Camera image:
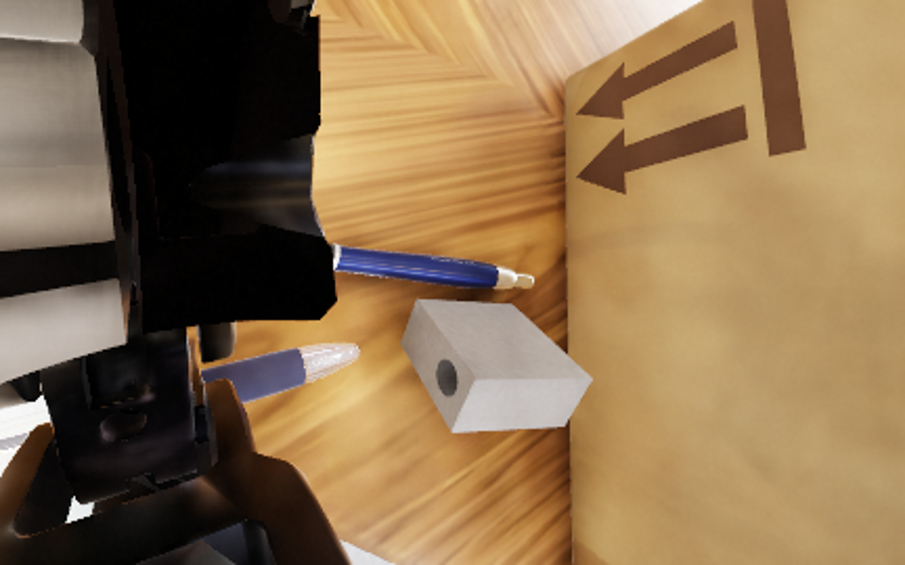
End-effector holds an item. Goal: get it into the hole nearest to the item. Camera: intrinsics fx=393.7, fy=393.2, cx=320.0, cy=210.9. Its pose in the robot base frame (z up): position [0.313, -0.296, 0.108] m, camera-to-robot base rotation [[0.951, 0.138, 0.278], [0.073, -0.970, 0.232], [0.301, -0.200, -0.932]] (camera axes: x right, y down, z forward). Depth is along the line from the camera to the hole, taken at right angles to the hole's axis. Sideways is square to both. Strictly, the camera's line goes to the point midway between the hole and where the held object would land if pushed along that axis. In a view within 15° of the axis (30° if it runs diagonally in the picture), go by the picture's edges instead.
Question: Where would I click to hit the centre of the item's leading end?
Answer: (356, 350)
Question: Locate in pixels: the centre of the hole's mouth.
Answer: (446, 377)
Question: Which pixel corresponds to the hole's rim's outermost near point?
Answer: (457, 378)
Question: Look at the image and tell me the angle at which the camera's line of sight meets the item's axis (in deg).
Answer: 66.0
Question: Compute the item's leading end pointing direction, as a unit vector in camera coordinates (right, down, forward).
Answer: [0.92, -0.10, 0.38]
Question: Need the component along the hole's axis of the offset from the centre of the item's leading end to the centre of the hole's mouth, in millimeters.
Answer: 31
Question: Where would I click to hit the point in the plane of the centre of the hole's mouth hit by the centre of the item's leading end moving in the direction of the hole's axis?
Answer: (449, 352)
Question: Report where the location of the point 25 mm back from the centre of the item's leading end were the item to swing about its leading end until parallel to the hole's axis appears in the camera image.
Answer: (271, 349)
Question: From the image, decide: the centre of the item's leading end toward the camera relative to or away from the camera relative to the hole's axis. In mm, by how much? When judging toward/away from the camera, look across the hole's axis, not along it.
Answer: 3 mm toward
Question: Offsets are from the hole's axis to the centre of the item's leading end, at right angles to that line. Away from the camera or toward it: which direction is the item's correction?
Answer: Away from the camera.
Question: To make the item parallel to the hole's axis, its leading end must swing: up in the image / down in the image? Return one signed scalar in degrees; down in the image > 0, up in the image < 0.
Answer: +13.5
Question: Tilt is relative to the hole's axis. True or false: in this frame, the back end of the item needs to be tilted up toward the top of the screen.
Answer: True
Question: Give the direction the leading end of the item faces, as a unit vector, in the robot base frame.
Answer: [0.97, 0.25, -0.06]
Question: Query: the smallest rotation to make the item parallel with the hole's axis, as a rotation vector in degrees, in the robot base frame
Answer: [0, -4, -13]
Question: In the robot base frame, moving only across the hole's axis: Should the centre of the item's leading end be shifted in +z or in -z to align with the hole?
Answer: -z
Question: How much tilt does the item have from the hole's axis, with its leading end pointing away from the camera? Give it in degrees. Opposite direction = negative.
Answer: +1.6
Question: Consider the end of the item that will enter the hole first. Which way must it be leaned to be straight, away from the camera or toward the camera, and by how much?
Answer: Toward the camera, 1.6°
